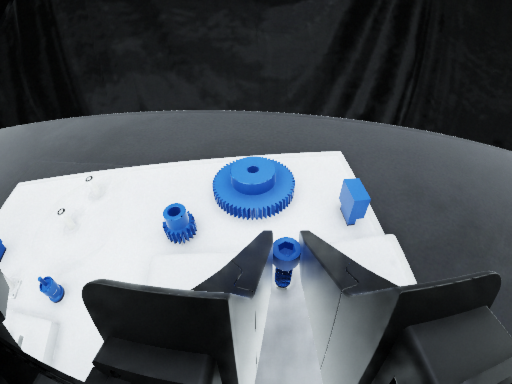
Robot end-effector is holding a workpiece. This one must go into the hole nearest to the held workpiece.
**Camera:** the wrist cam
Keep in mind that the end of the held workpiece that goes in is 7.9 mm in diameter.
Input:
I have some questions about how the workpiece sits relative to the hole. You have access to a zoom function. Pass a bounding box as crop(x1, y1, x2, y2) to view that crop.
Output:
crop(240, 230, 340, 330)
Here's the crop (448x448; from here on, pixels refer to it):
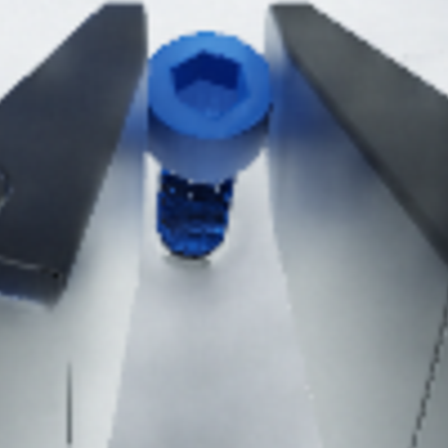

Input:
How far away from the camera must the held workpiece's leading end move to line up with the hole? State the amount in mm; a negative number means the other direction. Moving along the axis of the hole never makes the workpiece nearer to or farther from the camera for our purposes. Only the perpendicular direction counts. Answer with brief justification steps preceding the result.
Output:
Lower end at (190, 227), hole at (190, 234)
Gap along the axis ≈ 5.7 mm
Pushed straight in, it lands at (188, 250)
Its miss has a component of 16.0 px towards the camera
Scale that way ≈ 7.64 px/mm
Offset = 16.0 / 7.64 = 2.1 mm
=> 2.1

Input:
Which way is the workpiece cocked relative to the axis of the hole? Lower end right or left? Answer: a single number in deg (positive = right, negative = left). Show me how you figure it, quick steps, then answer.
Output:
Lower end at (190, 227)
20 mm back along its center line: (203, 129)
If it were straight, that would be at (201, 132)
The difference has a component of 1.5 px right
At about 10.39 px/mm, that's 1.5 / 10.39 = 0.1 mm
Its top leans asin(0.1 / 20) = 0° that way
=> 0

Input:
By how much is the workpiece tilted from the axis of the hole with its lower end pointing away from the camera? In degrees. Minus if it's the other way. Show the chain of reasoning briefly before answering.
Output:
Lower end at (190, 227)
20 mm back along its center line: (203, 129)
If it were straight, that would be at (201, 132)
The difference has a component of 3.7 px away from the camera
At about 8.7 px/mm, that's 3.7 / 8.7 = 0.4 mm
Its top leans asin(0.4 / 20) = 1° that way, so its lower end points towards the camera
=> -1
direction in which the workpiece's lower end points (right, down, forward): [0.02, 0.75, 0.66]
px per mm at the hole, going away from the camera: 7.6
